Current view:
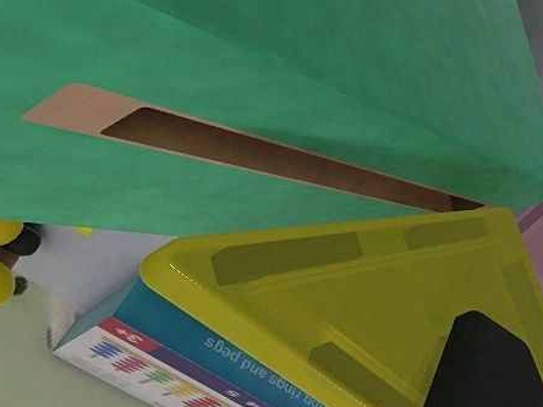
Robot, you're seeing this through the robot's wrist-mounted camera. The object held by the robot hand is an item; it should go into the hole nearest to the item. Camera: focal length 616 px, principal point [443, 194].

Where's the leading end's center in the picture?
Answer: [384, 222]
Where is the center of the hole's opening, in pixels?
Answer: [356, 181]
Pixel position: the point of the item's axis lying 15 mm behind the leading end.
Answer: [419, 324]
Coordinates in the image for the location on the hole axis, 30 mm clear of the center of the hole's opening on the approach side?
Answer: [395, 392]
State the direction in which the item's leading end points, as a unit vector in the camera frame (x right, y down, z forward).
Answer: [-0.34, -0.92, 0.18]
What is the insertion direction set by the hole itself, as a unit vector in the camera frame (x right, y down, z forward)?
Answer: [-0.21, -0.94, 0.27]
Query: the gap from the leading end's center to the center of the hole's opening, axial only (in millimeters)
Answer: 7.1
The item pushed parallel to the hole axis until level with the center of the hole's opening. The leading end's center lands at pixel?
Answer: [375, 176]
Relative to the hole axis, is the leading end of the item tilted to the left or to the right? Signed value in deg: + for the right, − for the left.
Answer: -8
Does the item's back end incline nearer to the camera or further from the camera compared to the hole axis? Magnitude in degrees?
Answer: 4° further
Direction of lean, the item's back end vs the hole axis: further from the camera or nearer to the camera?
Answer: further
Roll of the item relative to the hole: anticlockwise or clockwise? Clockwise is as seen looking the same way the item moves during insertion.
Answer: anticlockwise
